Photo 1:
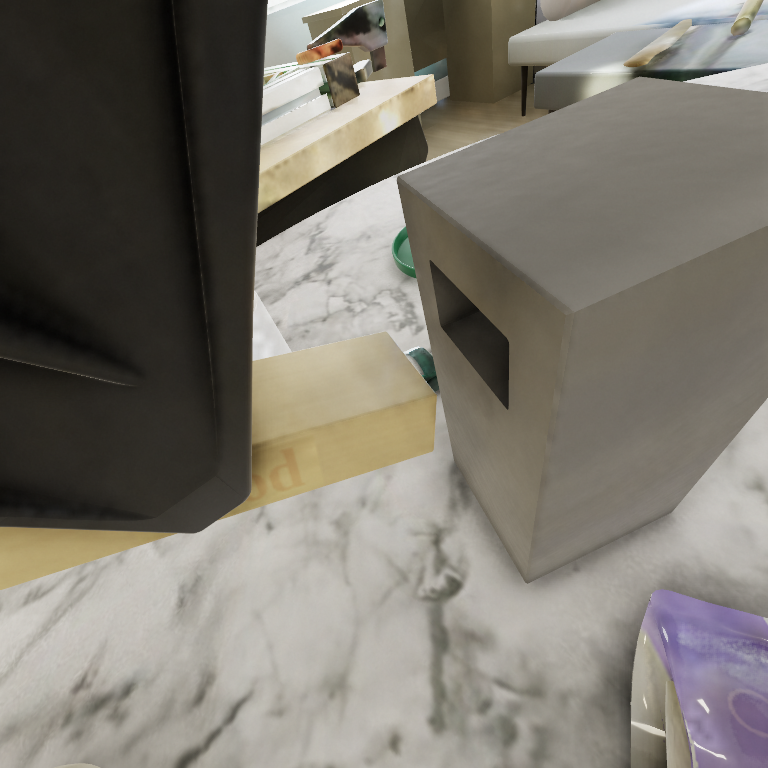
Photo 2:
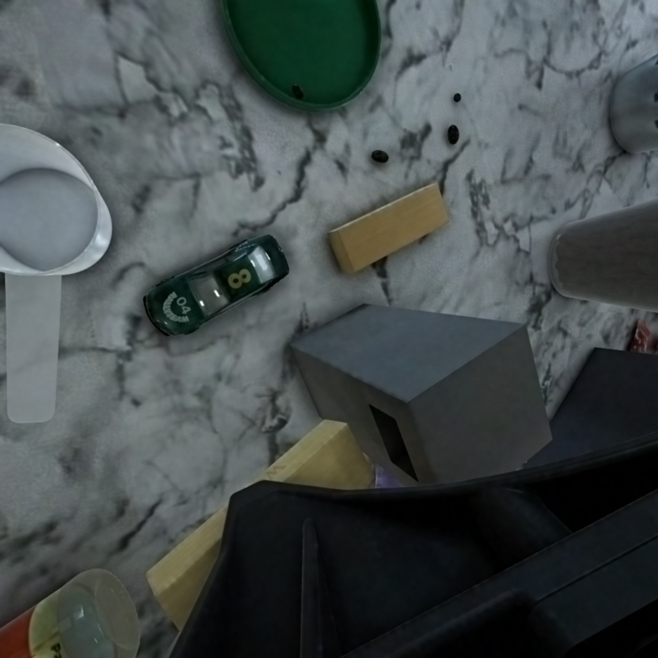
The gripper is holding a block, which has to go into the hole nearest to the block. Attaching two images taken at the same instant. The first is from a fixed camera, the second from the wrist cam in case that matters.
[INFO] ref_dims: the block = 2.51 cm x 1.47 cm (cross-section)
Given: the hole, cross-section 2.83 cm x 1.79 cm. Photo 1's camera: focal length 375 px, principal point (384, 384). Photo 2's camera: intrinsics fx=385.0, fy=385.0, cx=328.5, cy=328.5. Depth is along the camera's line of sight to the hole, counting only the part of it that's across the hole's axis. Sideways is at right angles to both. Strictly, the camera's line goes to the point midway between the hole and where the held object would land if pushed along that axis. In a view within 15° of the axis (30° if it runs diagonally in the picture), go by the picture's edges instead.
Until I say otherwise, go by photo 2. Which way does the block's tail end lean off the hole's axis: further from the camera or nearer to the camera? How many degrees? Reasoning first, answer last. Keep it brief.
If it were straight, the block would be seen about 77° from end-on
It's seen about 65° from end-on
Its tail end leans 77 - 65 = 12° nearer to the camera, so its leading end points further from the camera
=> nearer, 12 degrees
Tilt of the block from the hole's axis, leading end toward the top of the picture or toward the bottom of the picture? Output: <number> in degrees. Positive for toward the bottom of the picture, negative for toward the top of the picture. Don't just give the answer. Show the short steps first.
Leading end at (349, 447)
50 mm back along its center line: (243, 549)
If it were straight, that would be at (230, 527)
The difference has a component of 26.3 px toward the bottom of the picture
At about 3.24 px/mm, that's 26.3 / 3.24 = 8.1 mm
Its tail end leans asin(8.1 / 50) = 9° that way, so its leading end points toward the top of the picture
=> -9
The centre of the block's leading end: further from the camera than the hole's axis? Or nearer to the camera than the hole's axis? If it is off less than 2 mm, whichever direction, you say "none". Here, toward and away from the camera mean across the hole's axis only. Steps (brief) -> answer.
Photo 2: leading end at (349, 447), hole at (393, 442)
Photo 1: leading end at (409, 387), hole at (467, 331)
Let g be the gap along the axis, d the offset away from photo 2's camera, and s the offset downward in photo 2
s ≈ -7.2 mm
In photo 2 it looks 14.8 mm out along the axis: 0.95 g + 0.32 d + 0.01 s = 14.8
In photo 1 it looks 5.7 mm across the axis (down is positive): 0.99 d + 0.15 s = 5.7
Solving: g = 13.3 mm, d = 6.8 mm
=> further
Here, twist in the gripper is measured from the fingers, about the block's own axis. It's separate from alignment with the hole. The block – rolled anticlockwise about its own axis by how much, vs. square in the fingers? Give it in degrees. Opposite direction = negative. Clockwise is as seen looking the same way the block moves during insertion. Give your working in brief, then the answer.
Across its leading end, its midline runs from (335, 420) to (363, 473)
Square in the fingers, that would run from (338, 421) to (360, 472)
So it's rolled about 8° anticlockwise
=> 8
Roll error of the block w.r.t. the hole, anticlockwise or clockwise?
anticlockwise
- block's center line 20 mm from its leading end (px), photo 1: (316, 412)
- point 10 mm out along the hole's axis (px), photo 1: (419, 352)
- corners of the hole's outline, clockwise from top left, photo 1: (428, 258), (509, 340), (508, 411), (440, 326)
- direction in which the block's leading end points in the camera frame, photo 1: [0.94, -0.24, 0.25]
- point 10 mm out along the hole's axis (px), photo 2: (371, 456)
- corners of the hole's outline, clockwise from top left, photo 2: (368, 403), (395, 419), (419, 482), (391, 461)
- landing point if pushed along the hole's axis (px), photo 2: (377, 428)
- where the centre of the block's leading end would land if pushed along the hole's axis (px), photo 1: (466, 361)
